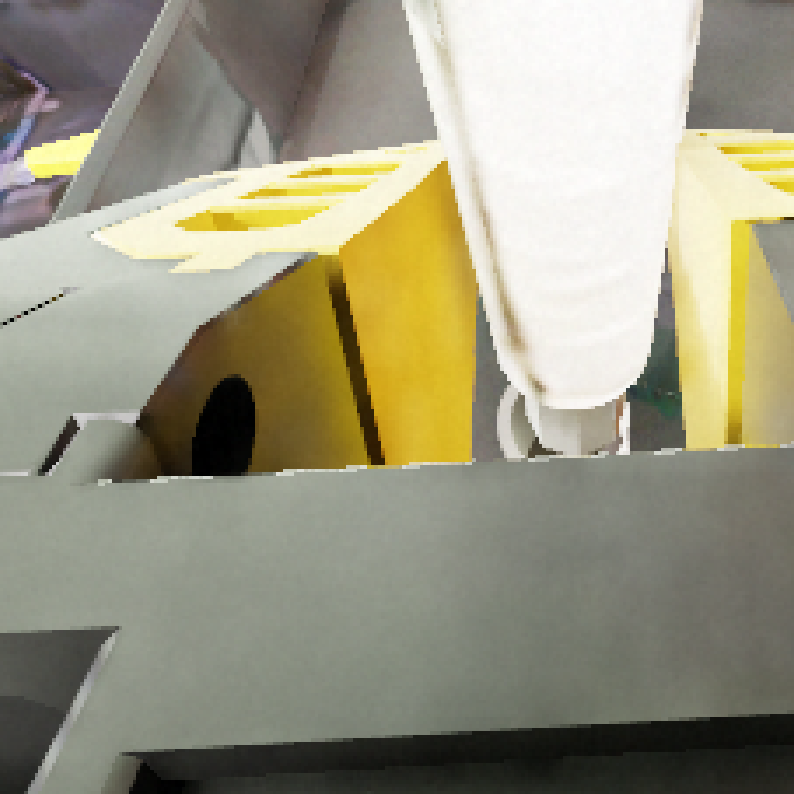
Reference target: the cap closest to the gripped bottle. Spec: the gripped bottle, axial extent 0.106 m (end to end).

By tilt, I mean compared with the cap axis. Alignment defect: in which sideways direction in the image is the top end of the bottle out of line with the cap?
Right

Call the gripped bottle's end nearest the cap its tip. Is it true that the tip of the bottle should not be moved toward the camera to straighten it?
Yes

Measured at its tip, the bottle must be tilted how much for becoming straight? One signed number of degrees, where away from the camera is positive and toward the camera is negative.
+5°

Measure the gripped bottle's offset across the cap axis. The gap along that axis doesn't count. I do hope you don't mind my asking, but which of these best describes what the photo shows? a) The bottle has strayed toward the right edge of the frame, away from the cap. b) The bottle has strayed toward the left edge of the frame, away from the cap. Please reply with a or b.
a

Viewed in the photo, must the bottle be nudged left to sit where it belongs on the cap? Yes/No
Yes
